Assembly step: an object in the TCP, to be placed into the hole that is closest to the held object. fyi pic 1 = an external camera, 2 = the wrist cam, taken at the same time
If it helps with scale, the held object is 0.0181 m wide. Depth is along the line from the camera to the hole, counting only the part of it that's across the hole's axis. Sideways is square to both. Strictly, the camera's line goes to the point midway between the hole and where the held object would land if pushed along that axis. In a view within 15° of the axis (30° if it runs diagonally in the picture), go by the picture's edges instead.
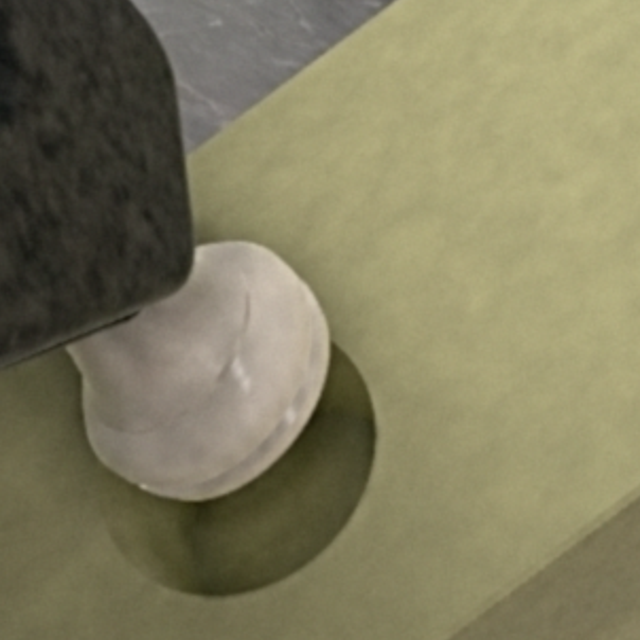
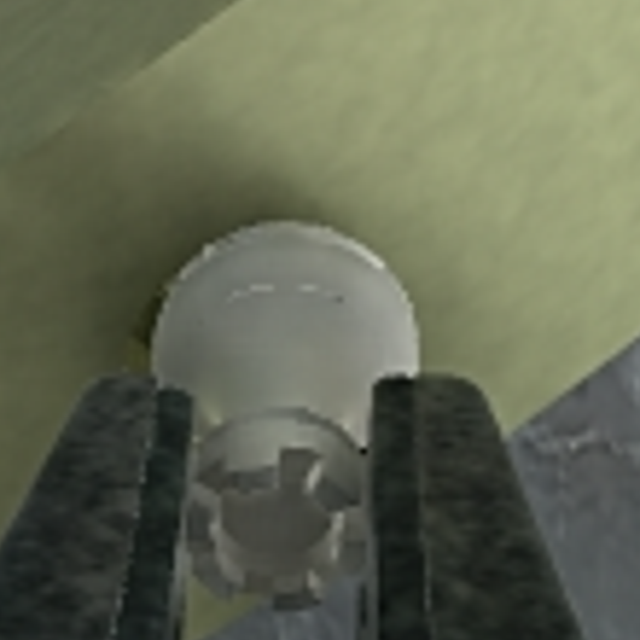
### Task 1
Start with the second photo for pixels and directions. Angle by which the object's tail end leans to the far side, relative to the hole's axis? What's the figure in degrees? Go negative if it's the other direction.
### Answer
-11
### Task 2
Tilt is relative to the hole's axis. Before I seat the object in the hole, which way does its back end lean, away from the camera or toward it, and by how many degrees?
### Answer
Toward the camera, by 11 degrees.
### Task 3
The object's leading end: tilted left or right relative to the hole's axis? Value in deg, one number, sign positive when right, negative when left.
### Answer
12
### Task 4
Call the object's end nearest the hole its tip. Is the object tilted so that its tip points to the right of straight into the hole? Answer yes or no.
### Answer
yes
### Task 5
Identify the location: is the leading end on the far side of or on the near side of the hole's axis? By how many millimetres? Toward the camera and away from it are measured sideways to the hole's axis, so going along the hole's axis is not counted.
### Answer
3.2 mm to the near side
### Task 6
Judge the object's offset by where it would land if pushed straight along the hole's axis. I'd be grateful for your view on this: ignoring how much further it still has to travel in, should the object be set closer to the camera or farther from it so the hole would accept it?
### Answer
farther
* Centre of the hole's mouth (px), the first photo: (232, 450)
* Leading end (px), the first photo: (228, 387)
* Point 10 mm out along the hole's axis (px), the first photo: (172, 391)
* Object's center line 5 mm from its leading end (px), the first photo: (183, 353)
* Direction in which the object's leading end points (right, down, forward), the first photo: [0.54, 0.44, 0.72]
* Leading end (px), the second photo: (286, 330)
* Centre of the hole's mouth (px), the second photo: (269, 356)
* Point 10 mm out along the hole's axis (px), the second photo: (305, 429)
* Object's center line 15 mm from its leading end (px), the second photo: (280, 432)
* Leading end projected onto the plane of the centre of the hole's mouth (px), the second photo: (277, 313)
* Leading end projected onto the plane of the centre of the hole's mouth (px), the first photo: (241, 402)
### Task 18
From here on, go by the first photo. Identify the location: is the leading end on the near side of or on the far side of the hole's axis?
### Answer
Far side
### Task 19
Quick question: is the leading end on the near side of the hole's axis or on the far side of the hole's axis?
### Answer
Far side
